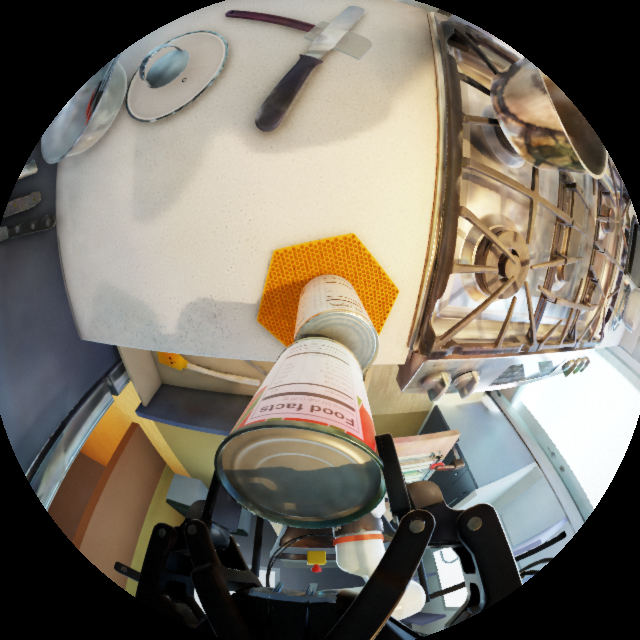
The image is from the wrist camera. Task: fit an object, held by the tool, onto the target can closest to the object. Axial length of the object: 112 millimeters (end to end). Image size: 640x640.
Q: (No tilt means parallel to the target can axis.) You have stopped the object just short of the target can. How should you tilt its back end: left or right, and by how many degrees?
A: Right, 4°

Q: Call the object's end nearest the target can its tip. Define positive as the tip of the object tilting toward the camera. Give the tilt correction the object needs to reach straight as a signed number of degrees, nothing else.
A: 15

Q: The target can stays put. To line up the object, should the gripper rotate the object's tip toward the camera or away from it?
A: Rotate the tip 15° toward the camera.

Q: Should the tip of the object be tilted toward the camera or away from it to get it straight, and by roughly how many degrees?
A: Toward the camera, 15°

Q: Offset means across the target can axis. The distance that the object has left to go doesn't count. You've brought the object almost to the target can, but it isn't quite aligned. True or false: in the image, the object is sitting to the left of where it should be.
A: True

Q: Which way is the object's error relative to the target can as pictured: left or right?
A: Left

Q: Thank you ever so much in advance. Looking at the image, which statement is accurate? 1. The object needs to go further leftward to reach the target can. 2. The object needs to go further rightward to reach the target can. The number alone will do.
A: 2

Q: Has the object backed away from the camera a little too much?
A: Yes

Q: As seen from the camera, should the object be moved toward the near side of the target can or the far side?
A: near
